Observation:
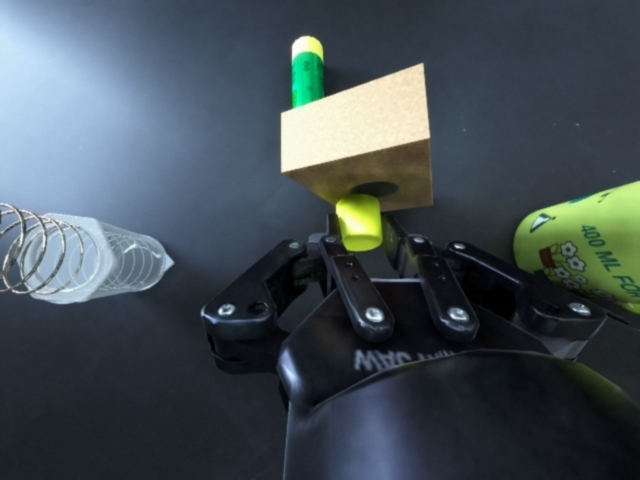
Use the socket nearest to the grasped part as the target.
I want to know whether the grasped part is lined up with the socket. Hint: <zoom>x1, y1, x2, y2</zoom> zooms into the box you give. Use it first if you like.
<zoom>290, 130, 440, 280</zoom>
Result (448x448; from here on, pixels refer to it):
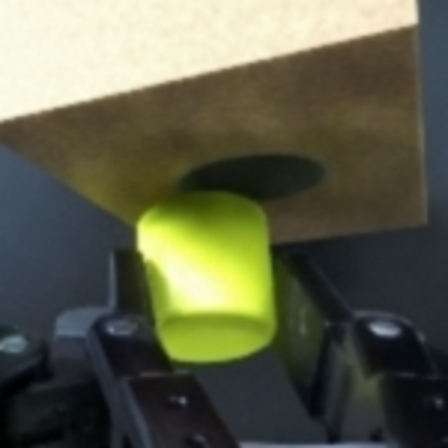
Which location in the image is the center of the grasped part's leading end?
x=201, y=227
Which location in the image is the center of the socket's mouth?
x=250, y=181
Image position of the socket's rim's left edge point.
x=178, y=187
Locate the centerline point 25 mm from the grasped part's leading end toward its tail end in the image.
x=207, y=321
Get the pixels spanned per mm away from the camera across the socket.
1.5
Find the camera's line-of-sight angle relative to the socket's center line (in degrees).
72 degrees
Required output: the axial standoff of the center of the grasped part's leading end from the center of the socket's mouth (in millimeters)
5.8 mm
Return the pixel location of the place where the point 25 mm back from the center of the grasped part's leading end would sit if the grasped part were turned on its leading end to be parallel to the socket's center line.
x=206, y=329
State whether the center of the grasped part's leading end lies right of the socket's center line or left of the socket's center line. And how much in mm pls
Left, 11.6 mm
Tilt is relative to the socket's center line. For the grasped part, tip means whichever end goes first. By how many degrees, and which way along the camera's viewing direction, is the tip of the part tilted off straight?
17° away from the camera
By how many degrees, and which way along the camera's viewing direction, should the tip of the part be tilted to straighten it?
17° toward the camera
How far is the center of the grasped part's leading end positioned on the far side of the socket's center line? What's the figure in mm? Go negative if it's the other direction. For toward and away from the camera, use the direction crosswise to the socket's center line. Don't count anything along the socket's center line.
14.1
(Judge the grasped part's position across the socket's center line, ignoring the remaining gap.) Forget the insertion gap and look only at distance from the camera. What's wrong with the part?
Too far from the camera.
